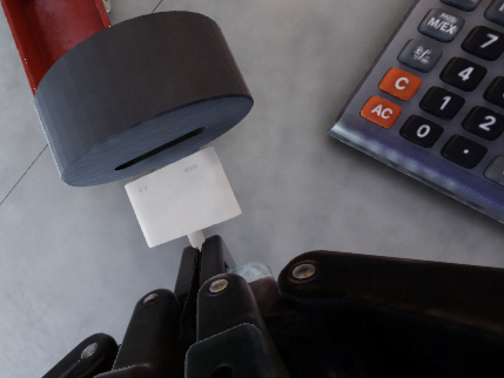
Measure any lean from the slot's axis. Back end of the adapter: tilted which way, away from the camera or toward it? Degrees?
Away from the camera, 2°
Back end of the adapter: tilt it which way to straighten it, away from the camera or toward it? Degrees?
Toward the camera, 2°
